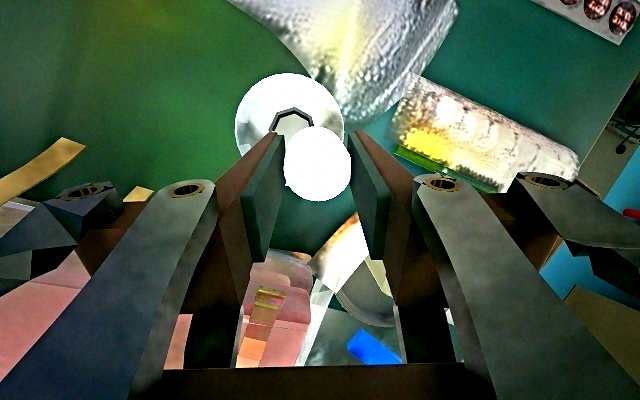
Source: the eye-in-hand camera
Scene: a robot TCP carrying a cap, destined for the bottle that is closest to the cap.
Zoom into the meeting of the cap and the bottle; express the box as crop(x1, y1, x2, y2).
crop(280, 50, 440, 210)
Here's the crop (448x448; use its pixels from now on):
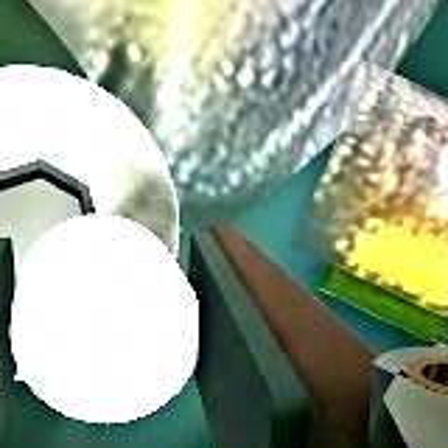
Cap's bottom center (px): (99, 300)
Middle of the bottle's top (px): (35, 231)
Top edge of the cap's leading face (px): (99, 213)
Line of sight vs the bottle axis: 3°
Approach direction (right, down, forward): [-0.09, -0.22, 0.97]

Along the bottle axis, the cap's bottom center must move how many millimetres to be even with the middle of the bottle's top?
Can't tell exactly from nearly end-on: probably 0 to 12 mm. A look from the side would settle it.
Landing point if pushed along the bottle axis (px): (95, 298)

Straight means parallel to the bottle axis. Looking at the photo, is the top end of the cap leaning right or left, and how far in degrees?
Left, 4°

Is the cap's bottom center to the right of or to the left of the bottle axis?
Right

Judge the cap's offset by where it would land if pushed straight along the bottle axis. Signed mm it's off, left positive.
-10 mm

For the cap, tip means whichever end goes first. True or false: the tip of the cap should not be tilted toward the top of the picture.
True

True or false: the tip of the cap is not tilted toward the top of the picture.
False

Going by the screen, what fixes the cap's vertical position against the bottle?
Bring it higher
